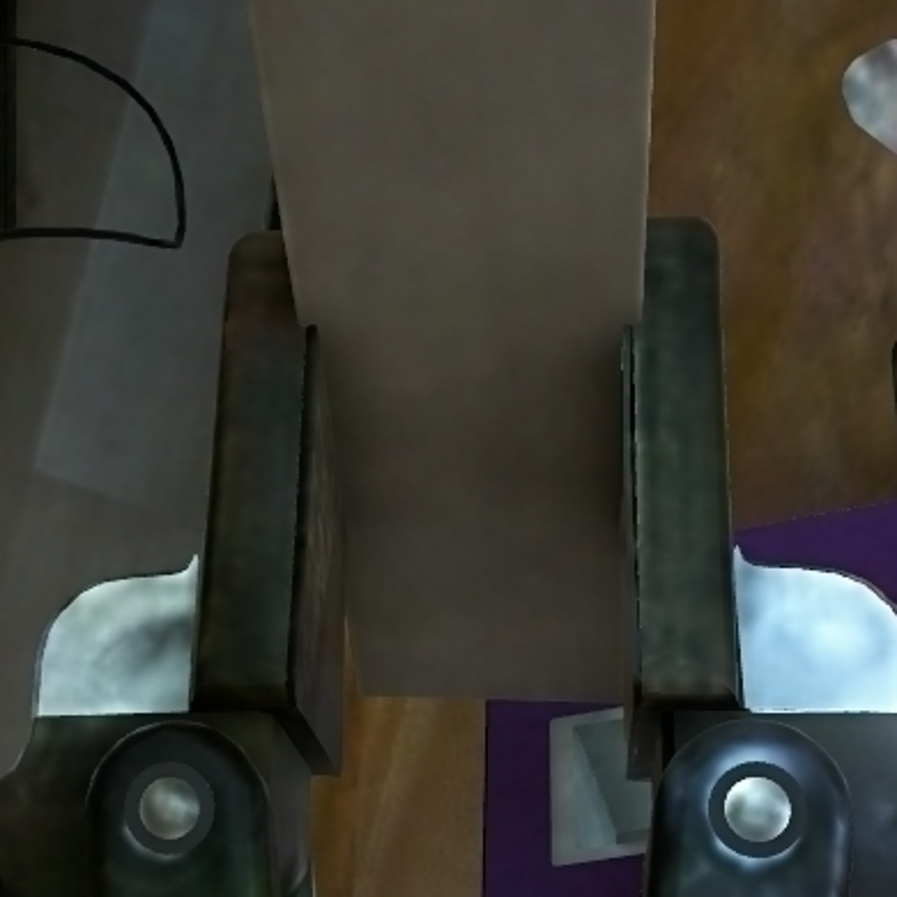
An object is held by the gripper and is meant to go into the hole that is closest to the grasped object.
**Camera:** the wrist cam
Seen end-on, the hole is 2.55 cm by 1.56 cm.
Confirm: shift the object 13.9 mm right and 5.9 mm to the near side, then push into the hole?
No. Tilt the object's tail end 12 deg left and 10 deg to the far side, pivoting on its leading end. Turn it 3 deg counterclockwise, as seen from its tail end. Then make that move, and push it straight in.
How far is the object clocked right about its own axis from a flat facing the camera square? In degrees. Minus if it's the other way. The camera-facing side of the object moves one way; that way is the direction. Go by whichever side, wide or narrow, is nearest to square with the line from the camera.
-5
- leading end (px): (494, 636)
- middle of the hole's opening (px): (698, 767)
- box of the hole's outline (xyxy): [572, 685, 837, 850]
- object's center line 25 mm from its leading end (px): (484, 459)
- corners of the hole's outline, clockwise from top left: (572, 726), (818, 685), (837, 812), (575, 850)
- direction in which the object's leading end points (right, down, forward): [0.07, 0.63, 0.77]
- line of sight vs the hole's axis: 39 deg
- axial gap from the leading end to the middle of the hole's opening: 21.4 mm
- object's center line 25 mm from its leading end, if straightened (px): (412, 445)
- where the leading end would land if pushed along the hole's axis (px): (552, 772)
